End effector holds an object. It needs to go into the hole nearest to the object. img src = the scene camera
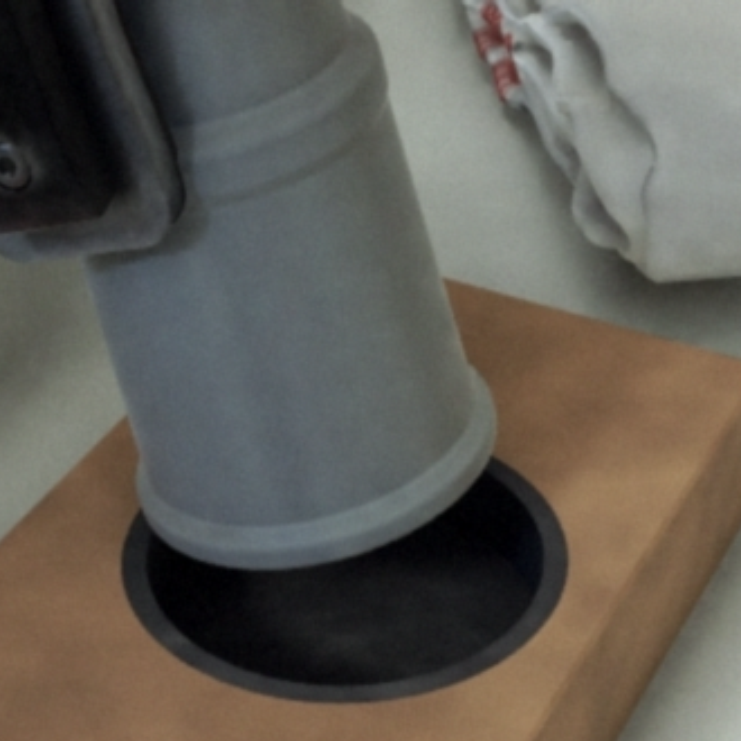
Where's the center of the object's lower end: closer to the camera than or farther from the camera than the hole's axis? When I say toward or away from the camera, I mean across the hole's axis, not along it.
farther
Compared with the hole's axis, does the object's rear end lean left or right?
left
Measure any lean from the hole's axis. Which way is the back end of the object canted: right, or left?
It's canted left.
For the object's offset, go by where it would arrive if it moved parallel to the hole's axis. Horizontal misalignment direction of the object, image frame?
left
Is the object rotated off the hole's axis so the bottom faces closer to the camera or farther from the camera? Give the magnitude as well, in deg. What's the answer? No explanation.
3° closer
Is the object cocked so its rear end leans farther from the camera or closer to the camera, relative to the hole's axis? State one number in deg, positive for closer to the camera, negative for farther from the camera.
-3
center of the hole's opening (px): [347, 552]
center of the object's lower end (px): [321, 460]
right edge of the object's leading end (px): [498, 424]
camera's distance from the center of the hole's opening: 27.4 cm
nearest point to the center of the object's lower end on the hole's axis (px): [346, 513]
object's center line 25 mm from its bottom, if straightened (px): [314, 287]
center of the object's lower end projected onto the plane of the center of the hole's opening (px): [322, 499]
